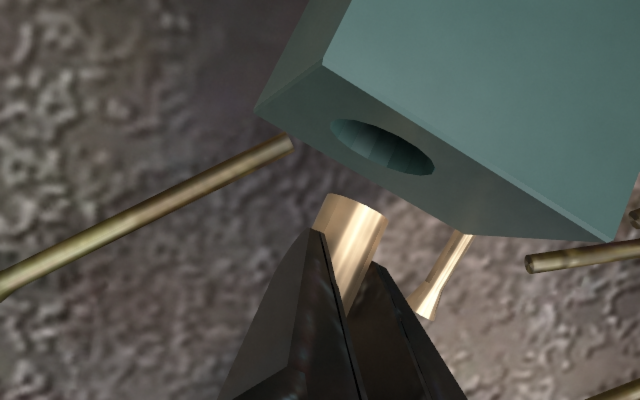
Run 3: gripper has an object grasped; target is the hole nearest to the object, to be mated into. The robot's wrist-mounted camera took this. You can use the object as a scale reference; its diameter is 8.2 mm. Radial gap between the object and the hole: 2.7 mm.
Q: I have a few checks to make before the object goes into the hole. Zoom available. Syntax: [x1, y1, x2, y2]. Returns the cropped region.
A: [260, 50, 520, 310]
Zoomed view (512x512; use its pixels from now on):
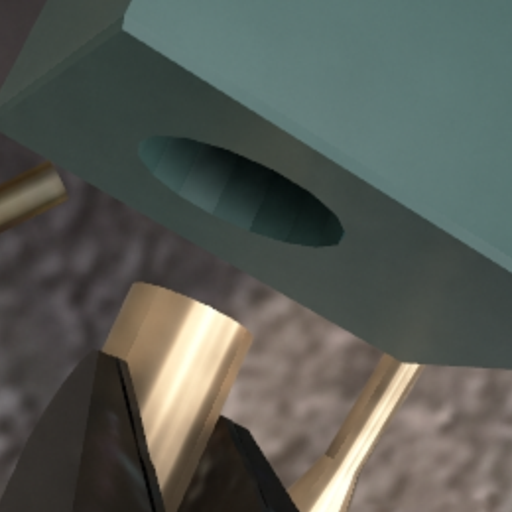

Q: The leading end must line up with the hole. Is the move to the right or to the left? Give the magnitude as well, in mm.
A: 0.5 mm left

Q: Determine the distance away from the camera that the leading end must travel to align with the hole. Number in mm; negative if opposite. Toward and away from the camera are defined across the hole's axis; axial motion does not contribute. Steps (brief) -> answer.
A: Leading end at (192, 312), hole at (239, 194)
Gap along the axis ≈ 7.5 mm
Pushed straight in, it lands at (241, 207)
Its miss has a component of 11.3 px further from the camera
Scale that way ≈ 4.6 px/mm
Offset = 11.3 / 4.6 = 2.5 mm
=> -2.5

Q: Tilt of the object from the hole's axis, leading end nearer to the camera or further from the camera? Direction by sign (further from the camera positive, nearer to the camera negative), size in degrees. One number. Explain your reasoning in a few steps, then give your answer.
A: If it were straight, the object would be seen about 79° from end-on
It's seen about 80° from end-on
Its rear end leans 80 - 79 = 1° further from the camera, so its leading end points nearer to the camera
=> -1
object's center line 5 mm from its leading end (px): (159, 384)
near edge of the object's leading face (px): (197, 301)
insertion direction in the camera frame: [0.43, -0.89, 0.17]
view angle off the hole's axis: 73°
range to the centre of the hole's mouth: 7.2 cm
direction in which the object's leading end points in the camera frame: [0.42, -0.90, 0.15]
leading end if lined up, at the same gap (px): (188, 302)
